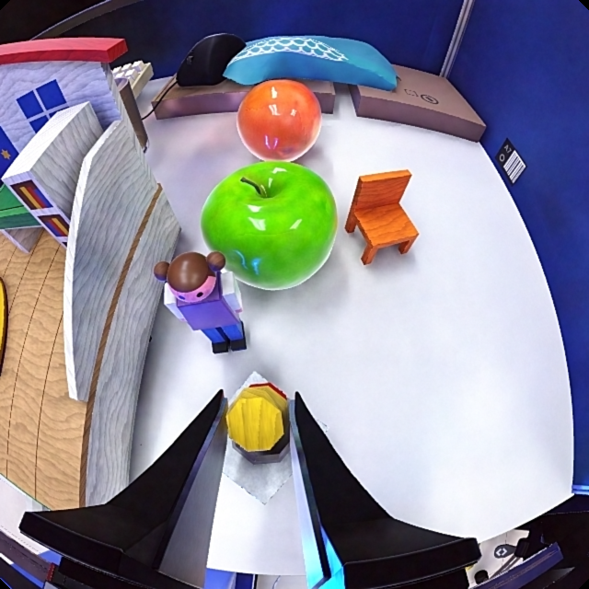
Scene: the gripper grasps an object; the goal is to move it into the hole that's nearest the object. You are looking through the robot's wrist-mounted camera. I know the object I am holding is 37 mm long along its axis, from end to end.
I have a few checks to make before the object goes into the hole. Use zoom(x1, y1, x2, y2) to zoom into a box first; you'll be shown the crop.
zoom(200, 300, 360, 460)
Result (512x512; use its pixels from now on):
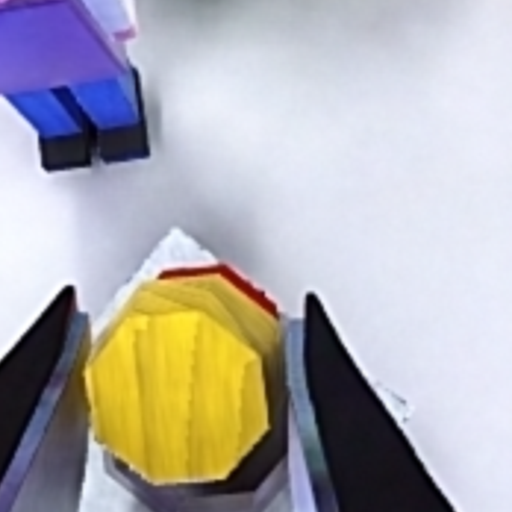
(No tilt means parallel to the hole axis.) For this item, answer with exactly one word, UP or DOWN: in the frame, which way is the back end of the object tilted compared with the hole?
DOWN
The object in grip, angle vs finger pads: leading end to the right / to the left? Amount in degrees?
0°
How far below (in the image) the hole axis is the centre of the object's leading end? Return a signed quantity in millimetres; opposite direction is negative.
-12.8
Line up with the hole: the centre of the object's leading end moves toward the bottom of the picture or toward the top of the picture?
down
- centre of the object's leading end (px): [205, 338]
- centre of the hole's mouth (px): [202, 424]
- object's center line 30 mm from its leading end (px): [183, 385]
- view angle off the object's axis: 11°
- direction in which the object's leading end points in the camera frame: [-0.03, 0.22, 0.98]
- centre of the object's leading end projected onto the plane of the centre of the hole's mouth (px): [207, 339]
